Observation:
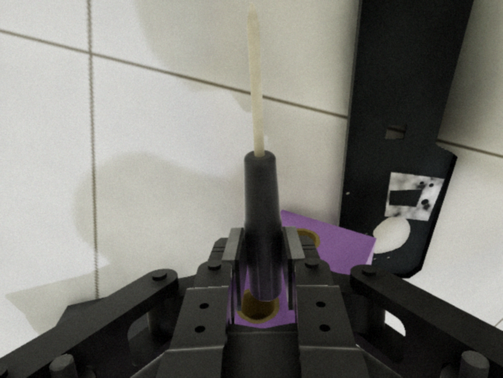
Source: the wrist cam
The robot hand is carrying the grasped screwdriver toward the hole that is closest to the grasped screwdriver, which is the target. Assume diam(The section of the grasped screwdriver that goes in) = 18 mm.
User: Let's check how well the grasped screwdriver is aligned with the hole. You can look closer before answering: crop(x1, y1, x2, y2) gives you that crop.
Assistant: crop(180, 170, 360, 350)
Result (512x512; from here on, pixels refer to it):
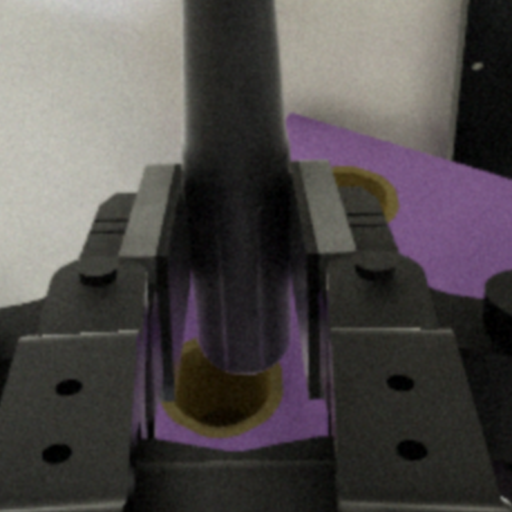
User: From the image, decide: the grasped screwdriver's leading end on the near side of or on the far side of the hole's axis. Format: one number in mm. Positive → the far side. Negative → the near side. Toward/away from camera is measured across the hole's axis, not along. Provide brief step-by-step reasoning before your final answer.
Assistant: Leading end at (244, 344), hole at (220, 381)
Gap along the axis ≈ 13.8 mm
Pushed straight in, it lands at (246, 391)
Its miss has a component of 11.4 px to the near side
Scale that way ≈ 4.2 px/mm
Offset = 11.4 / 4.2 = 2.7 mm
Answer: -2.7
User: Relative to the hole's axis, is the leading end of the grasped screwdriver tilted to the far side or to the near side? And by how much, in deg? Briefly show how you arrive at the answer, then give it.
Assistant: If it were straight, the grasped screwdriver would be seen about 40° from end-on
It's seen about 40° from end-on
Its tail end leans 40 - 40 = 0°
Answer: 0 deg
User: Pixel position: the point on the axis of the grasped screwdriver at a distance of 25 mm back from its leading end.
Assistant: (240, 248)
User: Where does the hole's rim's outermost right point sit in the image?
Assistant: (271, 379)
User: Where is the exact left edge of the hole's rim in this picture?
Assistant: (169, 383)
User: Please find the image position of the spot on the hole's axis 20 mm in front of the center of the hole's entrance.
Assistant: (216, 312)
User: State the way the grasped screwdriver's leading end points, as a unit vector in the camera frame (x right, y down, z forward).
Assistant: [0.06, 0.85, 0.53]
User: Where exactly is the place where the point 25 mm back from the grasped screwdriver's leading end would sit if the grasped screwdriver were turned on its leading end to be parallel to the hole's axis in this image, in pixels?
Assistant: (241, 249)
